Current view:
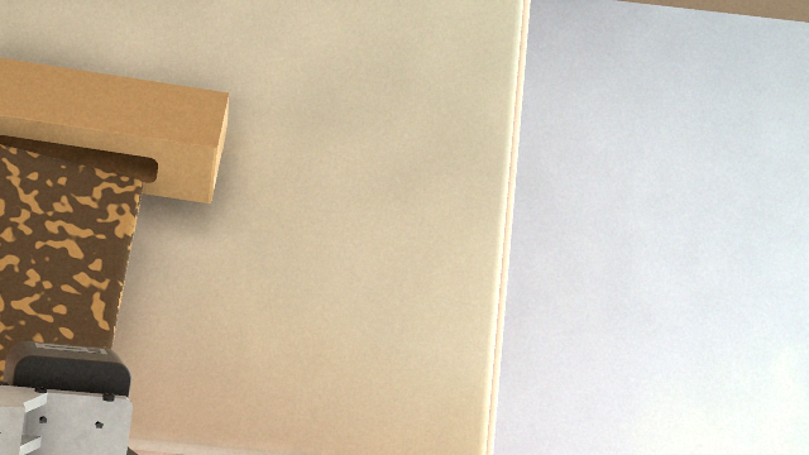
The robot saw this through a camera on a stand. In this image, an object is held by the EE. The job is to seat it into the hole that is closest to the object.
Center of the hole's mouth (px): [63, 157]
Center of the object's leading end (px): [52, 162]
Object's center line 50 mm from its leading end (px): [29, 261]
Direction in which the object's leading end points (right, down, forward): [0.12, -0.81, 0.57]
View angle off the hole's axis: 39.6°
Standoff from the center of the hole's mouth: 5.0 mm
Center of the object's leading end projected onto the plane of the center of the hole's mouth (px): [54, 154]

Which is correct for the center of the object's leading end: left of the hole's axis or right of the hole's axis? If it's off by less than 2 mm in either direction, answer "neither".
Left

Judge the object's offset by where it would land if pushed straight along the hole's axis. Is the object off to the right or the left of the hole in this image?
The left

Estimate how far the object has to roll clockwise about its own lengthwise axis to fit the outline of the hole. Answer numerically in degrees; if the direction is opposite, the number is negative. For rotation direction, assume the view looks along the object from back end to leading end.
-9.3

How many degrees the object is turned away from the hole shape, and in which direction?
9.3° clockwise

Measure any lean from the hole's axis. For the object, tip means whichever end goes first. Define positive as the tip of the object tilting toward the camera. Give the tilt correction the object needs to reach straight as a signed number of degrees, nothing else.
-15.1
